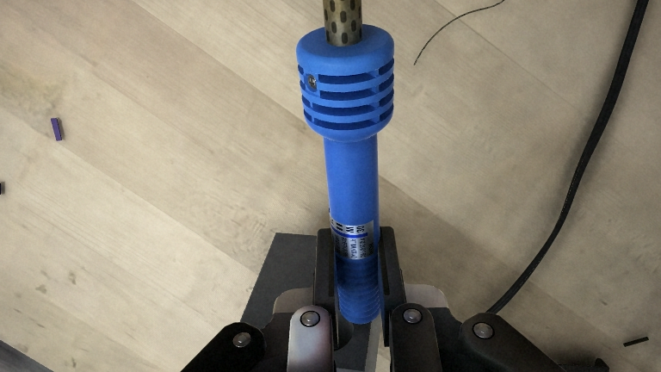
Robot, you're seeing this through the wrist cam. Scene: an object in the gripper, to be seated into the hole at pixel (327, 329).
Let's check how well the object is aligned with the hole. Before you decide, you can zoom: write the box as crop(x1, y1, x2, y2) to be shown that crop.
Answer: crop(240, 142, 470, 372)
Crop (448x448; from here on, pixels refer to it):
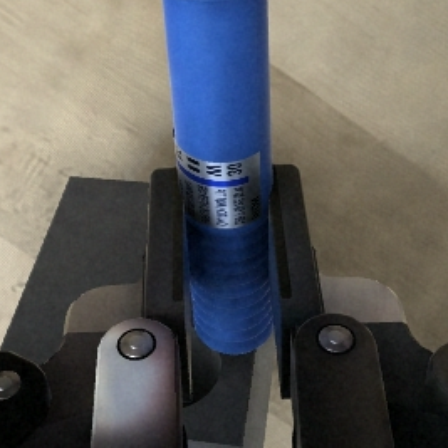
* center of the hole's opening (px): (170, 364)
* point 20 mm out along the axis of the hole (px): (162, 303)
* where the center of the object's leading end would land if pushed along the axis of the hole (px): (235, 355)

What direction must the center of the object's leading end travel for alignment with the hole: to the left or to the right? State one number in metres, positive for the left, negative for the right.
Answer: 0.014
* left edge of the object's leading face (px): (194, 324)
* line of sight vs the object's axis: 37°

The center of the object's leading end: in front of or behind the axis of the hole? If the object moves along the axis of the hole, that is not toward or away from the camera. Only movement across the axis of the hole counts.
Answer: behind

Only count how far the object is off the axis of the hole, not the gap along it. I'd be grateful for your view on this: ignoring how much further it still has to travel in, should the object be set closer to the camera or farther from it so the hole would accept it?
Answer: closer
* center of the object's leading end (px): (234, 321)
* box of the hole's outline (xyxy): [119, 323, 220, 409]

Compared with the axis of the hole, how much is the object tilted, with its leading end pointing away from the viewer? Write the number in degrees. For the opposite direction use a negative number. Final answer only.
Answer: 2
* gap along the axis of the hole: 0.011 m
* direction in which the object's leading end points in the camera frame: [0.08, 0.78, 0.62]
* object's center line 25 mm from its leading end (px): (229, 240)
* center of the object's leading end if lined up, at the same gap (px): (166, 330)
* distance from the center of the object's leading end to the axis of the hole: 0.014 m
